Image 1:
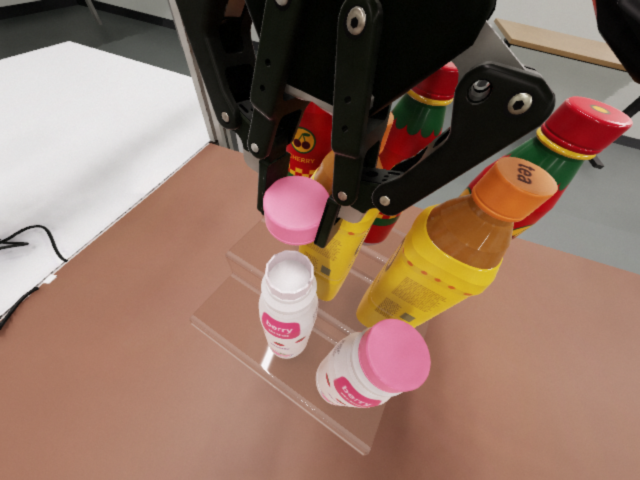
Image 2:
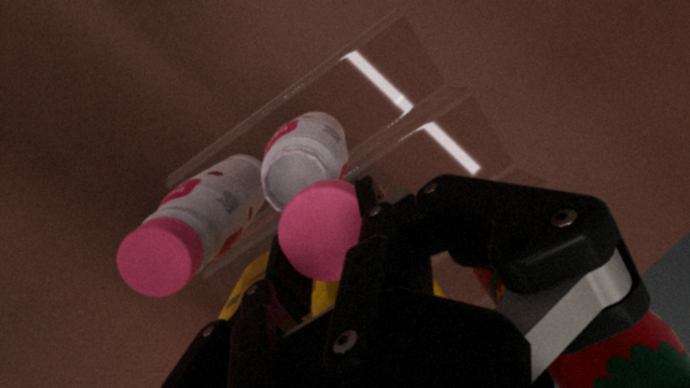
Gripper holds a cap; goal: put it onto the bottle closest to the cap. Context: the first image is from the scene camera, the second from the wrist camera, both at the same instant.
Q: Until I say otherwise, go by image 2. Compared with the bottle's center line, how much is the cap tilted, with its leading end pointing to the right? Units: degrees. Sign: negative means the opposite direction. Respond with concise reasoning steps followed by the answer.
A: Leading end at x=331, y=223
10 mm back along its center line: x=328, y=229
If it were straight, that would be at x=331, y=231
The difference has a component of 2.6 px to the left
At about 2.43 px/mm, that's 2.6 / 2.43 = 1.1 mm
Its back end leans asin(1.1 / 10) = 6° that way, so its leading end points to the right
Answer: 6
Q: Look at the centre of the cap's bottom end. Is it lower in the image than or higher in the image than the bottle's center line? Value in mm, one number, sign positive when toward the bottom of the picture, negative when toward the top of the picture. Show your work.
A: Leading end at x=331, y=223, bottle at x=295, y=184
Gap along the axis ≈ 30.6 mm
Pushed straight on, it lands at x=332, y=205
Its miss has a component of 21.4 px toward the bottom of the picture
Scale that way ≈ 1.93 px/mm
Offset = 21.4 / 1.93 = 11.1 mm
Answer: 11.1
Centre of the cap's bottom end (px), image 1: x=296, y=218
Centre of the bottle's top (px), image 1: x=289, y=270
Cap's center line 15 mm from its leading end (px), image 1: x=297, y=204
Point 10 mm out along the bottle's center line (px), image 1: x=290, y=263
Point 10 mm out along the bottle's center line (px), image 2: x=293, y=188
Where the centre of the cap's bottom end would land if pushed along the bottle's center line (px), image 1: x=295, y=244
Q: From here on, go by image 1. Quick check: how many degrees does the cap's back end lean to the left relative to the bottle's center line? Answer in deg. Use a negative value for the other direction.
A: 1
